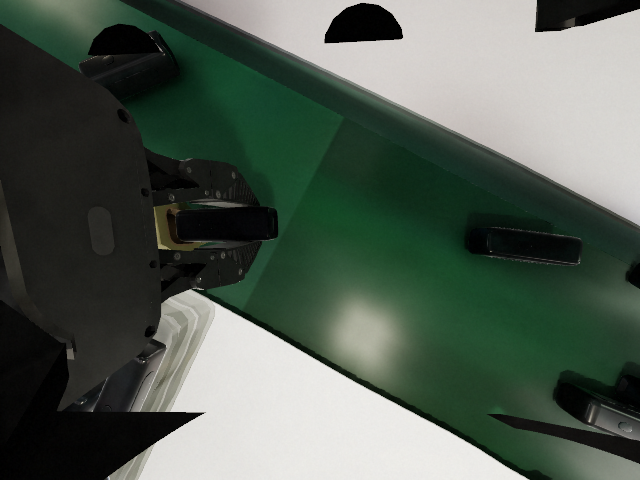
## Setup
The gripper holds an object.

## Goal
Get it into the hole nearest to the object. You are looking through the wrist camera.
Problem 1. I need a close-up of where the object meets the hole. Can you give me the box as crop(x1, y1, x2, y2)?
crop(110, 160, 260, 310)
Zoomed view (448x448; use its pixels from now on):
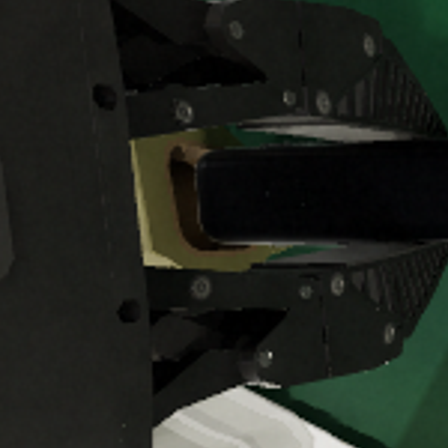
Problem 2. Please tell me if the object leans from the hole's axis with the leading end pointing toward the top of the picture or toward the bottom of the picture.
up
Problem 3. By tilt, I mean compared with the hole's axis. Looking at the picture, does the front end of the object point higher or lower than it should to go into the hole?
higher
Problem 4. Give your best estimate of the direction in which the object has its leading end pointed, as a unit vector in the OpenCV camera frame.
[-0.98, 0.01, 0.18]
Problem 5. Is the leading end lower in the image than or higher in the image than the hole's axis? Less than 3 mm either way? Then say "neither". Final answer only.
neither
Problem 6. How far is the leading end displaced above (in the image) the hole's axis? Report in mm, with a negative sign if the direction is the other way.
+0.2
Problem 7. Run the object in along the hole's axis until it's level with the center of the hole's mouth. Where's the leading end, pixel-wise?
[215, 199]
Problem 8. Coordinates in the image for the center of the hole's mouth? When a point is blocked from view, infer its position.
[215, 199]
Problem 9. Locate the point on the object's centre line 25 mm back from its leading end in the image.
[293, 194]
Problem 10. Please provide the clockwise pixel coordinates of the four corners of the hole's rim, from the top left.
[164, 140], [242, 156], [258, 248], [183, 251]
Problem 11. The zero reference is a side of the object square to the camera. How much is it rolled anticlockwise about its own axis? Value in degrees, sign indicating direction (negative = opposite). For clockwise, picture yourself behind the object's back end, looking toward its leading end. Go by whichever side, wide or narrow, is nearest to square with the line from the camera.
-0.6
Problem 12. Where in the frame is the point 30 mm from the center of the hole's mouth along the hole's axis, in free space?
[299, 184]
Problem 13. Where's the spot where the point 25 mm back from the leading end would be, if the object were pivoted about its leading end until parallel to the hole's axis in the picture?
[299, 184]
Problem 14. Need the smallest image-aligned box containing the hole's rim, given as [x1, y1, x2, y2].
[164, 140, 258, 251]
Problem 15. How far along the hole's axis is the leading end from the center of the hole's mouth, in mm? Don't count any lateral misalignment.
5.0 mm
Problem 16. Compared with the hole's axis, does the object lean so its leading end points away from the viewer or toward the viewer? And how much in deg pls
10.3° away
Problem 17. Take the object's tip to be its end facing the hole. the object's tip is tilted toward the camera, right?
no
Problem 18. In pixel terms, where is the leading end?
[229, 196]
